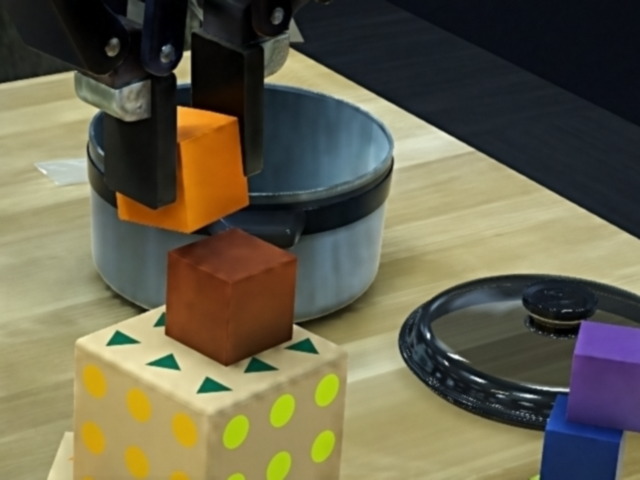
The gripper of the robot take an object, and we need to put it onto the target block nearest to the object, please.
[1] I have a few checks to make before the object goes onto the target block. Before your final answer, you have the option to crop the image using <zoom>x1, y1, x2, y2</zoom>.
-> <zoom>0, 0, 390, 390</zoom>
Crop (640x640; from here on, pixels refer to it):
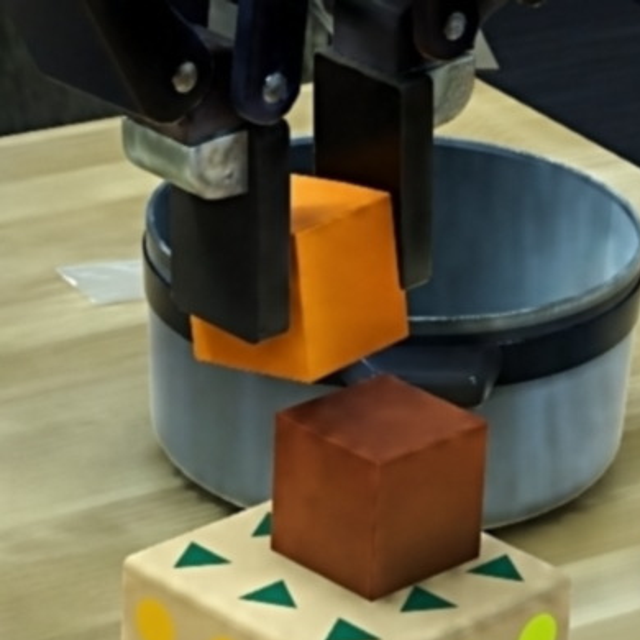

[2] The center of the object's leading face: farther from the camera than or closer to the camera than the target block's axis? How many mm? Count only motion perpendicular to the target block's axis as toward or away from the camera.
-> Farther, 7.1 mm

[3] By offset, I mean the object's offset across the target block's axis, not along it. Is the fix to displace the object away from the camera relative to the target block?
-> No

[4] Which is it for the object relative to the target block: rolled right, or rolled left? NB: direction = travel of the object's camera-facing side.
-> Right

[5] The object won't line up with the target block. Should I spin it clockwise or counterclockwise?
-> Spin it 6° clockwise.

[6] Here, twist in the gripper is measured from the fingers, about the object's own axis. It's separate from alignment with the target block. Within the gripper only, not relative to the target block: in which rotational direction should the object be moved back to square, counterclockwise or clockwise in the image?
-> Clockwise

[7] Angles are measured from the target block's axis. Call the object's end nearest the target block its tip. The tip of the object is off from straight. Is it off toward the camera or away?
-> toward

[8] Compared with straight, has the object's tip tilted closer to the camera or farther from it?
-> Closer to the camera.

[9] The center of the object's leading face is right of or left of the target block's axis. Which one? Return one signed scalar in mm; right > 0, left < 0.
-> -13.5

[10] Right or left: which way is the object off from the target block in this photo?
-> It's off to the left.

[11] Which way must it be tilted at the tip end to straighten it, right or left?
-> left

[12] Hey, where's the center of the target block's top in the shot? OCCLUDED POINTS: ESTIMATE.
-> (382, 415)

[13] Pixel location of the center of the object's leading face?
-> (302, 348)

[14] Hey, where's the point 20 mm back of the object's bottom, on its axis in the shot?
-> (291, 233)

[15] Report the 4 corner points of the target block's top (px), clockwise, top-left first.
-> (272, 411), (385, 371), (490, 419), (378, 462)

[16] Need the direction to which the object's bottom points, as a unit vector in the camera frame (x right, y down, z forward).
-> [0.07, 0.94, 0.34]

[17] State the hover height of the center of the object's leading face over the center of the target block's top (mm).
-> 8.3 mm

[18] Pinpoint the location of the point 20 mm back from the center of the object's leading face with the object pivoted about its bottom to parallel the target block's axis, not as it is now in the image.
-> (306, 236)

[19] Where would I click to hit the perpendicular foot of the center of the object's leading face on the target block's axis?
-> (384, 369)

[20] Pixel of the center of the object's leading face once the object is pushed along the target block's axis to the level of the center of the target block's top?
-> (300, 394)
